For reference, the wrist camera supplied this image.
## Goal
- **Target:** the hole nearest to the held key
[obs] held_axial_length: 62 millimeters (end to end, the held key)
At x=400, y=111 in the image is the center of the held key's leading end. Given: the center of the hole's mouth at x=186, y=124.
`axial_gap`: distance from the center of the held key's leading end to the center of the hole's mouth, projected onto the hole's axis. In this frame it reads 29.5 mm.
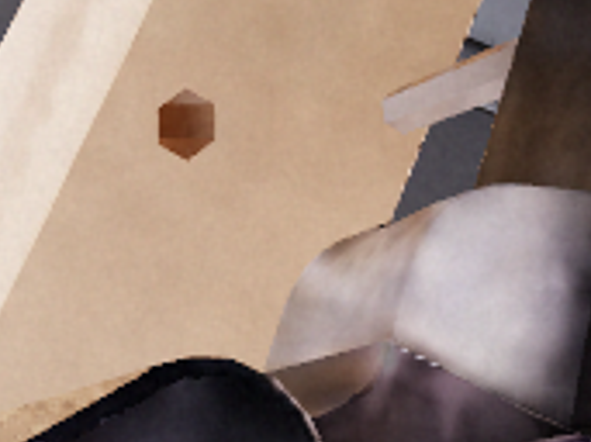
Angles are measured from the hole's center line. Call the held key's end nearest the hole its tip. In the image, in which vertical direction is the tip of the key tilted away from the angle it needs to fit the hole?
Down
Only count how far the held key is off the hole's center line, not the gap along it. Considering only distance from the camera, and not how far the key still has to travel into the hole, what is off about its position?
It is too far from the camera
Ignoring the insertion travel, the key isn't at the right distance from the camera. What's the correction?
Bring it closer to the camera.
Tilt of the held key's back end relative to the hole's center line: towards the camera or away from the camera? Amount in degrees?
towards, 1°
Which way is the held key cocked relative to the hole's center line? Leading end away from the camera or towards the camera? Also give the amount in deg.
away, 1°
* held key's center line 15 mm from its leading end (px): x=487, y=76
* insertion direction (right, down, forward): [-0.55, 0.04, 0.84]
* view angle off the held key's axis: 33°
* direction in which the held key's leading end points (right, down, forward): [-0.52, 0.23, 0.82]
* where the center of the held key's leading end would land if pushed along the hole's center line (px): x=260, y=112
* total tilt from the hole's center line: 11°
